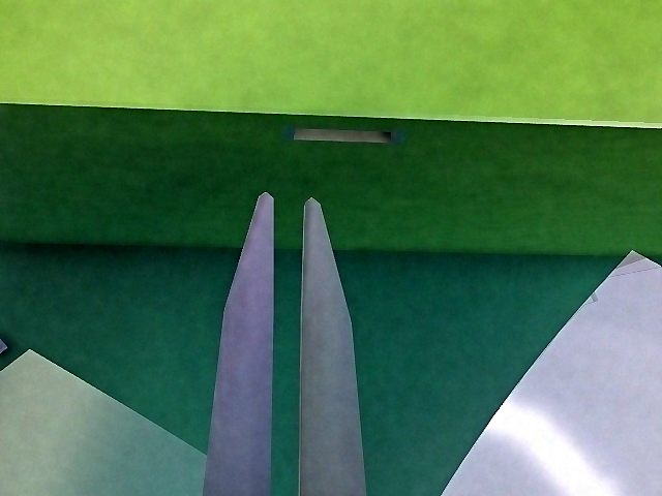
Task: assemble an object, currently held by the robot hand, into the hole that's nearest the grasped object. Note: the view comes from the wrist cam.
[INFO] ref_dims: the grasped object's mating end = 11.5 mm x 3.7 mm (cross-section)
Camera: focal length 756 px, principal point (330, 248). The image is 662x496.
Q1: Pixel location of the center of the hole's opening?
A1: (344, 135)
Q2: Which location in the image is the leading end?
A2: (288, 193)
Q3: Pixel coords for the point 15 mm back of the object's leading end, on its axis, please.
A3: (286, 321)
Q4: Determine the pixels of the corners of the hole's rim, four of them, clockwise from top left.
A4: (295, 128), (397, 132), (390, 143), (293, 139)
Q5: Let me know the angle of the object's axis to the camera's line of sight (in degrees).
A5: 72
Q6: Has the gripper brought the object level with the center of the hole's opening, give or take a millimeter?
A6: no
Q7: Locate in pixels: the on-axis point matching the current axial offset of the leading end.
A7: (344, 199)
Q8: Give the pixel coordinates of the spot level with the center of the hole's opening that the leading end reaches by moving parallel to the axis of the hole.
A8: (289, 127)
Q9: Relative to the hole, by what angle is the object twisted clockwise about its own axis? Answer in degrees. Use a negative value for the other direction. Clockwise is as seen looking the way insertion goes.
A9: 1
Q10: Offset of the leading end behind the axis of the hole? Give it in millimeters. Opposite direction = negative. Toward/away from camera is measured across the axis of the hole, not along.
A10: -3
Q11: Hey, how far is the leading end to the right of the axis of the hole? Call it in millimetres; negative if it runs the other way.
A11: -7
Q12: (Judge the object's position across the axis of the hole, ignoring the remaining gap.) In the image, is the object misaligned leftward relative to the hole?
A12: Yes
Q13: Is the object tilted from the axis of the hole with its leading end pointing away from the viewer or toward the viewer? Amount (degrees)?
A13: 5° away
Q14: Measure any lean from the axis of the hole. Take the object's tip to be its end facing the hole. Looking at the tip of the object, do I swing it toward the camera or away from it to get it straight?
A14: Toward
